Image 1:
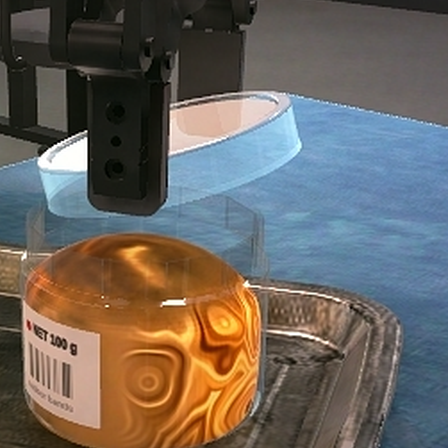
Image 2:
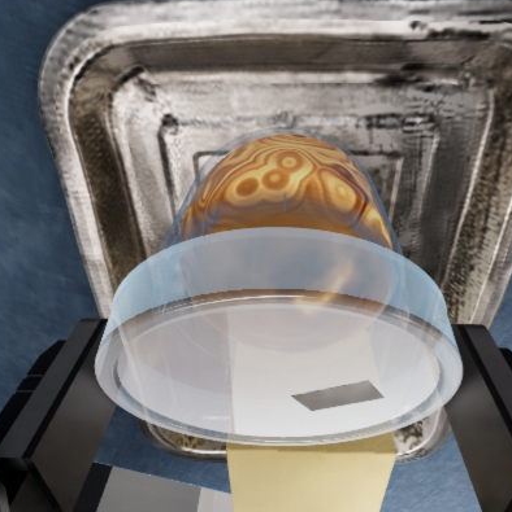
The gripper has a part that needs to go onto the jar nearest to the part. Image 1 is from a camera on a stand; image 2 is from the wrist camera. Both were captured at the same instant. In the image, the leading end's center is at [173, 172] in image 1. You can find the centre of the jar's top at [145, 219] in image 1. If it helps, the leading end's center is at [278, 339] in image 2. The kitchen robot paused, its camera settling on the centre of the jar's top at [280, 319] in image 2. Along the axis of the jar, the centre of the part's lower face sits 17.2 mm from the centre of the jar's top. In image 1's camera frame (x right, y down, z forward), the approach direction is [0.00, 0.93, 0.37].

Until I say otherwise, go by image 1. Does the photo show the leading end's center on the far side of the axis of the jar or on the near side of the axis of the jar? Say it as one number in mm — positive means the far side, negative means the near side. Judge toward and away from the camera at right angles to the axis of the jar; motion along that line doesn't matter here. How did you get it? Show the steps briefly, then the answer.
Image 1: leading end at [173, 172], jar at [145, 219]
Image 2: leading end at [278, 339], jar at [280, 319]
Let g be the gap along the axis, d the offset away from image 1's camera, and s the offset to the right in image 1
s ≈ 8.8 mm
In image 1 it looks 15.3 mm out along the axis: 0.94 g + 0.33 d = 15.3
In image 2 it looks -0.4 mm across the axis (right is positive): -0.95 d - 0.32 s = -0.4
Solving: g = 17.2 mm, d = -2.5 mm
So: -2.5
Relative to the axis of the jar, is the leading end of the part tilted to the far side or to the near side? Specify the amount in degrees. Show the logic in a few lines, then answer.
If it were straight, the part would be seen about 73° from end-on
It's seen about 77° from end-on
Its back end leans 77 - 73 = 4° to the far side, so its leading end points to the near side
So: 4 degrees to the near side
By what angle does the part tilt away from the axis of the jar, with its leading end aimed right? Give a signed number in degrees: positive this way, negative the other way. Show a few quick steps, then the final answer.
Leading end at [173, 172]
10 mm back along its center line: [165, 142]
If it were straight, that would be at [173, 142]
The difference has a component of 7.8 px left
At about 3.13 px/mm, that's 7.8 / 3.13 = 2.5 mm
Its back end leans asin(2.5 / 10) = 14° that way, so its leading end points right
So: 14
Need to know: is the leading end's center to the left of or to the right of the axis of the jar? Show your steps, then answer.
Leading end at [173, 172], jar at [145, 219]
Gap along the axis ≈ 17.2 mm
Pushed straight on, it lands at [172, 222]
Its miss has a component of 26.6 px right
Scale that way ≈ 3.03 px/mm
Offset = 26.6 / 3.03 = 8.8 mm
So: right
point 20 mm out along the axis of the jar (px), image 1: [145, 161]
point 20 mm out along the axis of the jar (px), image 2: [279, 371]
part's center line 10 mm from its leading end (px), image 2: [277, 376]
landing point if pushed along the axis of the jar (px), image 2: [279, 297]
